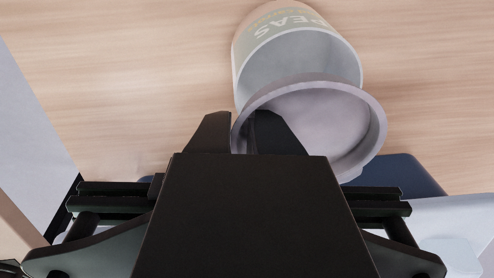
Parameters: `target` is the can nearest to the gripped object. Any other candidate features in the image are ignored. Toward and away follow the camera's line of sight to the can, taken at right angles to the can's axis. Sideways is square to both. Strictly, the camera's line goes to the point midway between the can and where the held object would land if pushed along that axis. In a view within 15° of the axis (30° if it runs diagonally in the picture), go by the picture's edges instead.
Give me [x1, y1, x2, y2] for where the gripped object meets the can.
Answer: [170, 10, 420, 260]
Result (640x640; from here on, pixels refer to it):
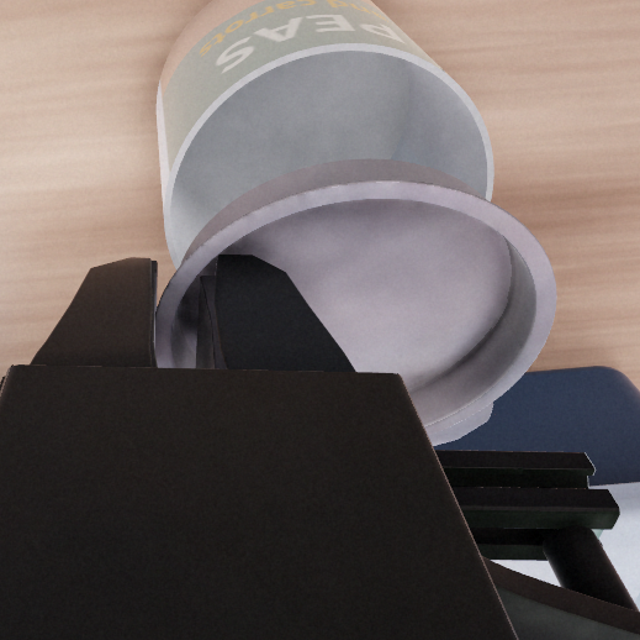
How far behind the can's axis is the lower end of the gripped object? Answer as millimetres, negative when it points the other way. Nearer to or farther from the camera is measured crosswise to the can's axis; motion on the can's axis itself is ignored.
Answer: 7
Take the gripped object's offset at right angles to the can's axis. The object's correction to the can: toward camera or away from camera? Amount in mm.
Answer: Toward camera, 7 mm.
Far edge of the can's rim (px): (374, 326)
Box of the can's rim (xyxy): [170, 51, 487, 339]
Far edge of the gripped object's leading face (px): (383, 393)
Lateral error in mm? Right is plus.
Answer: -4 mm
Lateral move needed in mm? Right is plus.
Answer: 4 mm
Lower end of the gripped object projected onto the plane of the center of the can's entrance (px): (320, 249)
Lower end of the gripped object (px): (340, 300)
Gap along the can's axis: 18 mm
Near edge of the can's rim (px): (269, 68)
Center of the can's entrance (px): (328, 213)
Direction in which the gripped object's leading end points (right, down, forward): [-0.01, -0.73, 0.68]
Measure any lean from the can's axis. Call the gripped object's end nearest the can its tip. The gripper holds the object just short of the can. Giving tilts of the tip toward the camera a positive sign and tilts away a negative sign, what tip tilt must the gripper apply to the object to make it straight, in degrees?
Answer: -7.9°
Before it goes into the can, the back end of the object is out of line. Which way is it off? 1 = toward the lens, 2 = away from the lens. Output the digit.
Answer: 2
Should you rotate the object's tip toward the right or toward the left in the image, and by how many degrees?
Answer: Toward the left, 7.3°
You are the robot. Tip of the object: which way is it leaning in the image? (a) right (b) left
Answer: a
